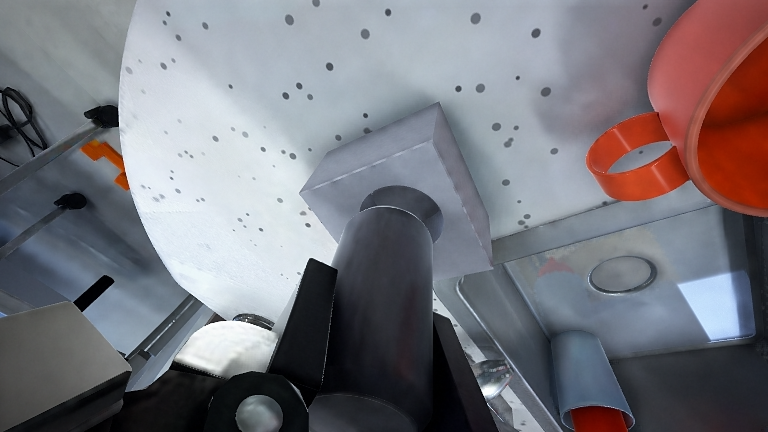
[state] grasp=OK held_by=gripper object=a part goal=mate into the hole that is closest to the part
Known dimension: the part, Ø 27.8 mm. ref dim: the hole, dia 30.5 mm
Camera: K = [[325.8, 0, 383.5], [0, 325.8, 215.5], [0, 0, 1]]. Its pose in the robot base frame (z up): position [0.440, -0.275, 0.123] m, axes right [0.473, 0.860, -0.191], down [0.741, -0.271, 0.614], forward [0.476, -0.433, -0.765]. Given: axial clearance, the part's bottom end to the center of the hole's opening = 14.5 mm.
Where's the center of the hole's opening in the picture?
[400, 221]
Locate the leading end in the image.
[388, 236]
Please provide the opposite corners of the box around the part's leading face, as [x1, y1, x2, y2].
[349, 203, 427, 265]
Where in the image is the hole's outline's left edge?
[359, 210]
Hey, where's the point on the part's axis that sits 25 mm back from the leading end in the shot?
[377, 298]
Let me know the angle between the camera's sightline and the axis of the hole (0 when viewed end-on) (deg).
40.2
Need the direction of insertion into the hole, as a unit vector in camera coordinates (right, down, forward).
[0.19, -0.61, 0.77]
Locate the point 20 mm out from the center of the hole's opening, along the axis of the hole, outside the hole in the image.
[390, 261]
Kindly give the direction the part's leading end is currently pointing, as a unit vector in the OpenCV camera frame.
[0.12, -0.57, 0.81]
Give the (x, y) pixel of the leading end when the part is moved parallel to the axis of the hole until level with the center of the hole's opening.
[395, 209]
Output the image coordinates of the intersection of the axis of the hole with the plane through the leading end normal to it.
[393, 249]
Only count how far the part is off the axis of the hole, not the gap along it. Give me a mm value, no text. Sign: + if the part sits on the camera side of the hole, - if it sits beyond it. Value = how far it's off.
4.8
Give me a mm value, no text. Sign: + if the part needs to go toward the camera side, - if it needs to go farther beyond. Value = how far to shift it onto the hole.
-4.8
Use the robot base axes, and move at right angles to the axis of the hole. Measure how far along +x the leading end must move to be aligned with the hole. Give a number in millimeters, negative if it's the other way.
5.5
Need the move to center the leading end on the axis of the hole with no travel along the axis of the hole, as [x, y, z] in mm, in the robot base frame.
[5.5, -0.8, 0.0]
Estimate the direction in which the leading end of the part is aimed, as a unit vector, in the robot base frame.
[0.02, -0.09, -1.00]
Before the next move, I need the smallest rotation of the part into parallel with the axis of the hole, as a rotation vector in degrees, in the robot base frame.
[5, 1, 0]
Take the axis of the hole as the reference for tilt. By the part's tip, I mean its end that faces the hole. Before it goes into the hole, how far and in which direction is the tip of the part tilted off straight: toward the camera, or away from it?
4.2° away from the camera
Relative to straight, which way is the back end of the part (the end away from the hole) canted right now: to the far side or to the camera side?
Camera side
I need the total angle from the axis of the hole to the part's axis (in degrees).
5.4
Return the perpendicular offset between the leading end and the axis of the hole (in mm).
5.5
